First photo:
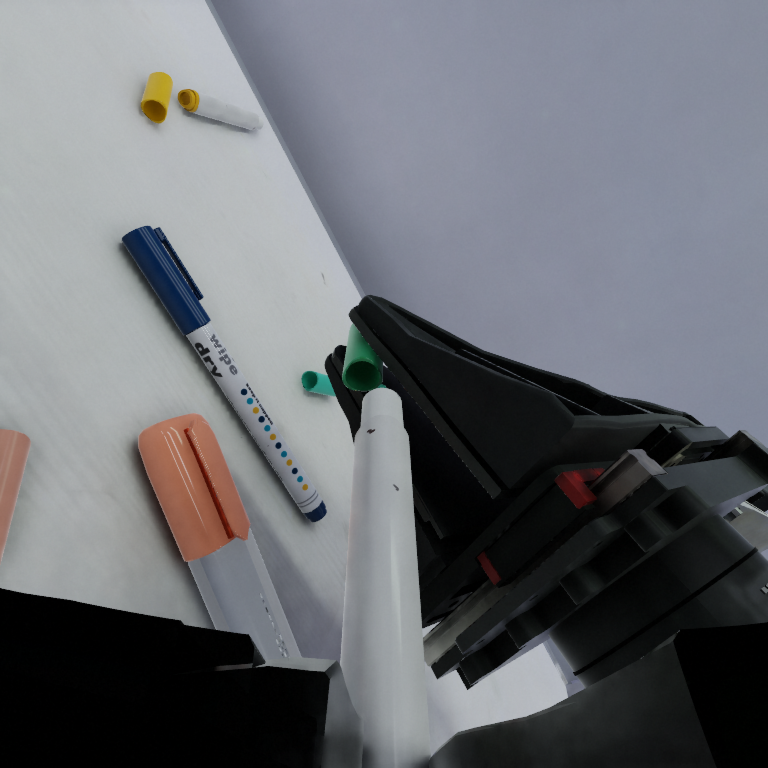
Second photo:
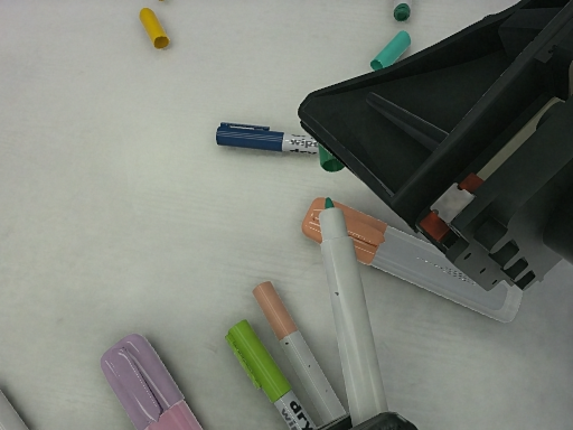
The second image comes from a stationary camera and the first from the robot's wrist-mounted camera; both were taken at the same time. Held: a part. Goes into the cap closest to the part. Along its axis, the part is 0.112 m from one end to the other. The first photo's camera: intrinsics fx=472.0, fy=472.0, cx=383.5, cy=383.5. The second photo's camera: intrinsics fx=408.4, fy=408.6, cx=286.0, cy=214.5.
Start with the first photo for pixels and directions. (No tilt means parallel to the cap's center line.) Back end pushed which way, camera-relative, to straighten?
Toward the camera.

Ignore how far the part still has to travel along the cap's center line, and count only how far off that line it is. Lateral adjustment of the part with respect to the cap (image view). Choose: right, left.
Left

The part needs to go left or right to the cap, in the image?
Left

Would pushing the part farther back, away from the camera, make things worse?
No
